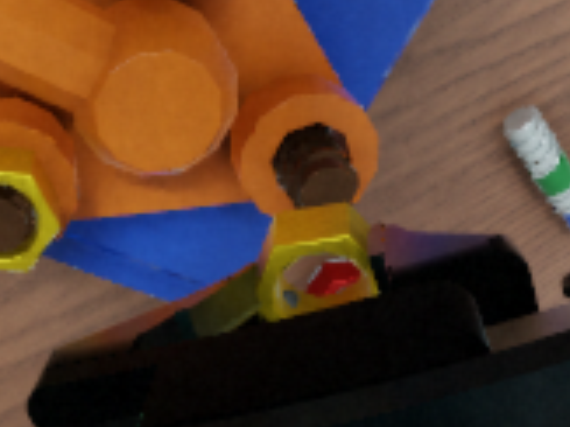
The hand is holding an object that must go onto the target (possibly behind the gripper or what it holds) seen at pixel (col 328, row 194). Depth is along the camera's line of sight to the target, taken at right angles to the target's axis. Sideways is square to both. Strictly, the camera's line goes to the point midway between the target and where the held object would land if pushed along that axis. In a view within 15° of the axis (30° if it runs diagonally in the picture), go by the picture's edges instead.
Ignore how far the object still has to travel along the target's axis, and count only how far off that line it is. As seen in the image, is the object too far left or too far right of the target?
Too far left
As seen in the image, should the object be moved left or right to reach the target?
Right
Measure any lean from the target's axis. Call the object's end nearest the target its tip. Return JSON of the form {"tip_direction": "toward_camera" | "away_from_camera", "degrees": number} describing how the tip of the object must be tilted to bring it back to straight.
{"tip_direction": "toward_camera", "degrees": 8}
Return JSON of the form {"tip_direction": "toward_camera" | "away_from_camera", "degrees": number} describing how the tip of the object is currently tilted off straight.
{"tip_direction": "away_from_camera", "degrees": 8}
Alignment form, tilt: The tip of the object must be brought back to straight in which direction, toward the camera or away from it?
The tip must be brought back 8° toward the camera.
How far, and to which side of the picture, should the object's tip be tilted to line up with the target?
14° to the left
